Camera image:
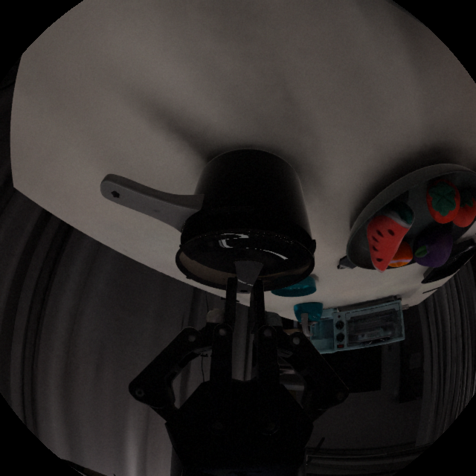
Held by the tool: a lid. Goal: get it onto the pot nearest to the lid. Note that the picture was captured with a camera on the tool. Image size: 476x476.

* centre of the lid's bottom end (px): [244, 266]
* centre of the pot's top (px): [246, 252]
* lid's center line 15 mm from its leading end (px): [244, 283]
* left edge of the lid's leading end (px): [181, 263]
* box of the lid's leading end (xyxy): [179, 228, 310, 287]
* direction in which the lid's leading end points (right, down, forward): [0.05, -0.84, 0.54]
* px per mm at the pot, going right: 1.2
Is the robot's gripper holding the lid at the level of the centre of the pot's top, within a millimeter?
no
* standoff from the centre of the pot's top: 12.8 mm
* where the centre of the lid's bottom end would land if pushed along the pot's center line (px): [245, 252]
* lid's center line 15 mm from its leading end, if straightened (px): [243, 283]
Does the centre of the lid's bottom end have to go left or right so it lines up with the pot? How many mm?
right, 0.5 mm
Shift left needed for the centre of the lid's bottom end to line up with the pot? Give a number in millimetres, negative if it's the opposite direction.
-0.5
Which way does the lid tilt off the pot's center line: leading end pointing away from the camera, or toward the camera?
away
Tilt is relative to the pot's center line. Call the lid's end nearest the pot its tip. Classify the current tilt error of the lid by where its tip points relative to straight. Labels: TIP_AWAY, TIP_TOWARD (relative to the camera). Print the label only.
TIP_AWAY
